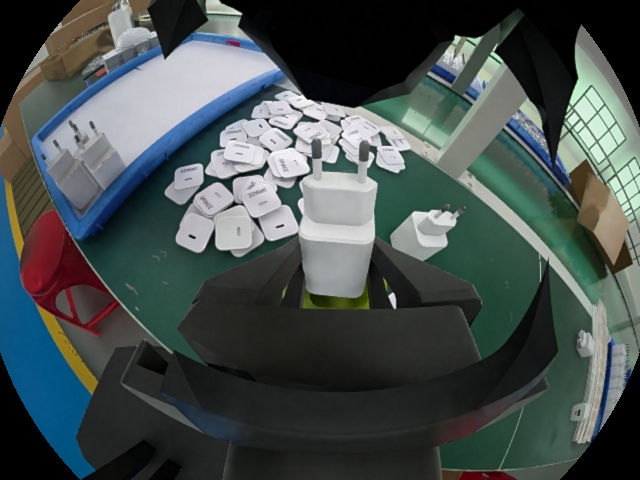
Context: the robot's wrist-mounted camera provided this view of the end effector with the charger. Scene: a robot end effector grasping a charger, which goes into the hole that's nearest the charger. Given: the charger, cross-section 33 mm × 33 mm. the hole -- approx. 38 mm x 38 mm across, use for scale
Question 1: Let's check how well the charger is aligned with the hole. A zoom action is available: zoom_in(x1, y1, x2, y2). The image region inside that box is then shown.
zoom_in(260, 50, 560, 350)
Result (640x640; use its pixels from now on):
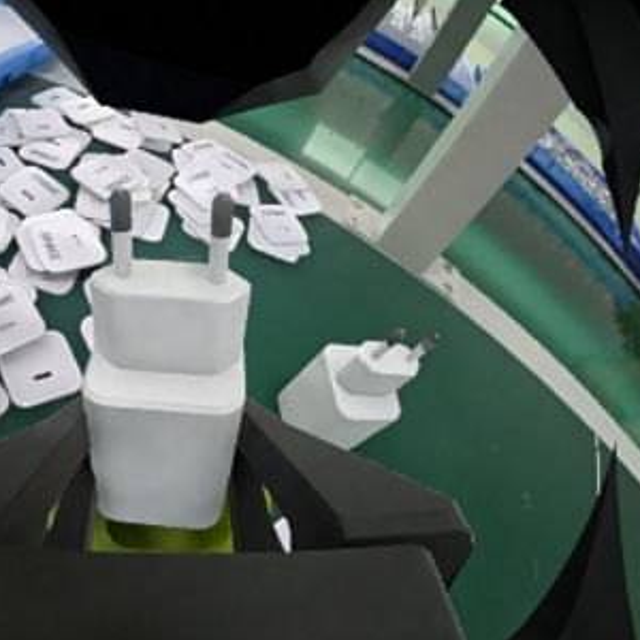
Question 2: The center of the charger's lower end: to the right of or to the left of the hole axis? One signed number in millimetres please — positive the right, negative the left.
-5.2
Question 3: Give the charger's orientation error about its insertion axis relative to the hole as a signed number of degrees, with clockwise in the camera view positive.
9°
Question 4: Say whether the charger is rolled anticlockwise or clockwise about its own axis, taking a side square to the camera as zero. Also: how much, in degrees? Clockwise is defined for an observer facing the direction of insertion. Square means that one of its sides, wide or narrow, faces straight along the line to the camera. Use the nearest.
clockwise, 4 deg
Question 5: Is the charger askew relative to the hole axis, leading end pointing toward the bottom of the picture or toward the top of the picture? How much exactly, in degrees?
down, 20 deg
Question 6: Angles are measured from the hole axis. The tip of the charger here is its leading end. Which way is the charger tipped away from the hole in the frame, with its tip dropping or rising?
dropping
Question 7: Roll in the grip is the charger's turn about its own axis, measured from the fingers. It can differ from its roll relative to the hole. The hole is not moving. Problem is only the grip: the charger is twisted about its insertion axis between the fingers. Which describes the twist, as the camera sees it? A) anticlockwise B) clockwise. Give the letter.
B
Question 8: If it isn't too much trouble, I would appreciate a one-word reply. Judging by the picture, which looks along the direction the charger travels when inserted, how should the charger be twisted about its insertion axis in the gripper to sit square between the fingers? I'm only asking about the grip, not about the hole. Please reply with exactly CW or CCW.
CCW
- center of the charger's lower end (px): (163, 476)
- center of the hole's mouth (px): (169, 487)
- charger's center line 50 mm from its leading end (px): (168, 329)
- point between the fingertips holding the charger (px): (164, 411)
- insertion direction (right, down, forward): [-0.19, 0.41, 0.89]
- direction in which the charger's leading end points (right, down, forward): [0.03, 0.71, 0.71]
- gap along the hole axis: 11.9 mm
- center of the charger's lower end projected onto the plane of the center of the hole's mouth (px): (152, 487)
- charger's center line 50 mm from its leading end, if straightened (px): (231, 399)
